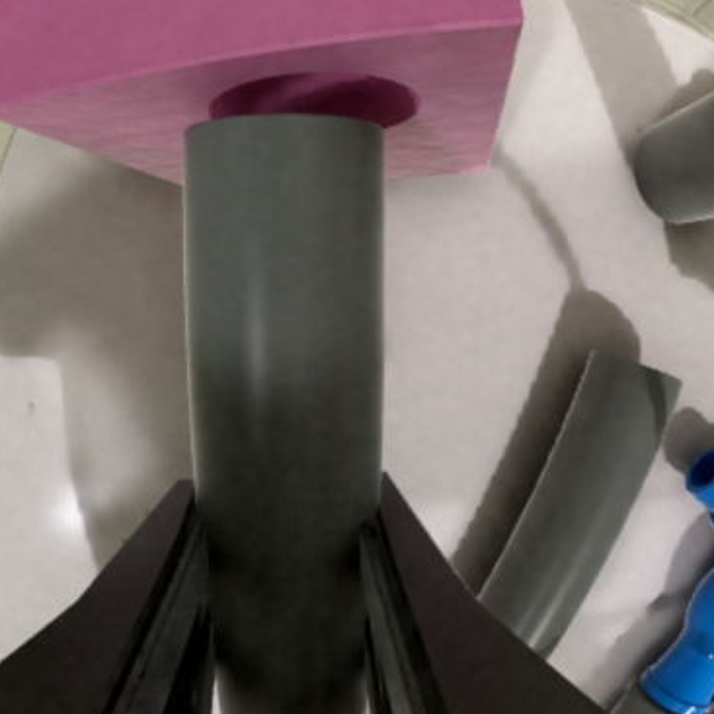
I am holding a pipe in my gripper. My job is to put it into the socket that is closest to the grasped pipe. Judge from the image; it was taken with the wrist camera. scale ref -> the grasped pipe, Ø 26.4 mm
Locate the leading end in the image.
[284, 131]
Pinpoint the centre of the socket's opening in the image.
[314, 111]
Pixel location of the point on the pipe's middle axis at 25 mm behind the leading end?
[285, 320]
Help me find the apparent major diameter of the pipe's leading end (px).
200
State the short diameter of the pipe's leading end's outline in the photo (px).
30
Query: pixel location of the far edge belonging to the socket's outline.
[313, 139]
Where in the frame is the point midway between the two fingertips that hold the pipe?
[289, 513]
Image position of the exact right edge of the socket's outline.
[419, 109]
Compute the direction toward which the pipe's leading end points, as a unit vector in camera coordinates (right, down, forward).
[-0.01, -1.00, -0.01]
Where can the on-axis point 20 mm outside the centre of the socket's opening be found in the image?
[320, 252]
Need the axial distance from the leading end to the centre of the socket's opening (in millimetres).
4.1
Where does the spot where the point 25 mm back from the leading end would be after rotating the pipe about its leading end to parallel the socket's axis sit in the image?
[289, 323]
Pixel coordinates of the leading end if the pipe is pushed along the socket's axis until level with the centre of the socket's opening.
[283, 101]
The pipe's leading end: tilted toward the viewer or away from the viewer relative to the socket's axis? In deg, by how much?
7 degrees toward
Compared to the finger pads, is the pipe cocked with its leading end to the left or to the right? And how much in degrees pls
1 degree right
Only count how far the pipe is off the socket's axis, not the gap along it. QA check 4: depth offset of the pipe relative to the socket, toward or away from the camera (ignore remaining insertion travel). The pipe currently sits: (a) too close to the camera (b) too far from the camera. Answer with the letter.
a
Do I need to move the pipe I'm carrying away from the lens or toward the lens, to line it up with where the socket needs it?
I need to move it away from the lens.
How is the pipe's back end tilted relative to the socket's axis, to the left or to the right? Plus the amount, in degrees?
1 degree left
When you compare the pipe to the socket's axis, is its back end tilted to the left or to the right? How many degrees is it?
1 degree left
